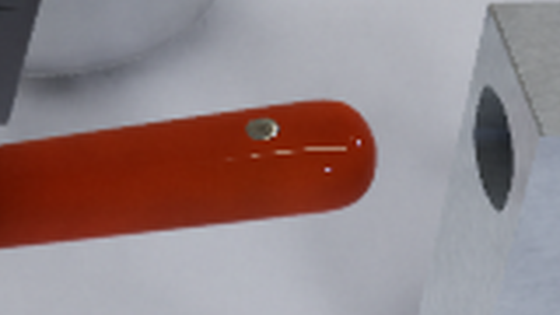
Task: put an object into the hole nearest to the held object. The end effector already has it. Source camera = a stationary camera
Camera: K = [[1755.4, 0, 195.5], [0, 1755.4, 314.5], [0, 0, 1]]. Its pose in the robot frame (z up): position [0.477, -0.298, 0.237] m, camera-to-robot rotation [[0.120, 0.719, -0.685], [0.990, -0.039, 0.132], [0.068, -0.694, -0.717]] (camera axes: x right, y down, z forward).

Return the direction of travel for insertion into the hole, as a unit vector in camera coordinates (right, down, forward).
[0.99, -0.04, 0.13]

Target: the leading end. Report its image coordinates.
(376, 148)

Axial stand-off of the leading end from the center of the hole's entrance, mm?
17 mm

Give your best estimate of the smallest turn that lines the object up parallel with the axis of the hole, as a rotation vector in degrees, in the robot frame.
[-7, 0, -1]

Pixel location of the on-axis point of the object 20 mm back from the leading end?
(241, 166)

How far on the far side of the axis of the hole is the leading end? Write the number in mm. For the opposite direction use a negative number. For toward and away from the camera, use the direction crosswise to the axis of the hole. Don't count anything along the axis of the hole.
+1

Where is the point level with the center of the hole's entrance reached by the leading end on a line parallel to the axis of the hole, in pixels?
(490, 145)

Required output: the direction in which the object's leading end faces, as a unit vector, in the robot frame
[-0.01, 0.99, 0.13]

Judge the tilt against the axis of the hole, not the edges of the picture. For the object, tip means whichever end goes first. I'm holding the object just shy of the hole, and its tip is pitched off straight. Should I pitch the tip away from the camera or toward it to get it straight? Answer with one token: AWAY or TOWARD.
AWAY

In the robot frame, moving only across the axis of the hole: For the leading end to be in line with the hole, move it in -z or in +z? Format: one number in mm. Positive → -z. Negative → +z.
0

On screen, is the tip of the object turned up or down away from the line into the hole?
up

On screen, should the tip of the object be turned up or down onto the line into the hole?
down

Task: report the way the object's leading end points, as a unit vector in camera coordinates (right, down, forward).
[0.99, -0.14, 0.05]

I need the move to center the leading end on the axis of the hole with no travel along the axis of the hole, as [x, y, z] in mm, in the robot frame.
[1.1, 0.0, 0.3]

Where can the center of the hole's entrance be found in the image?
(493, 148)
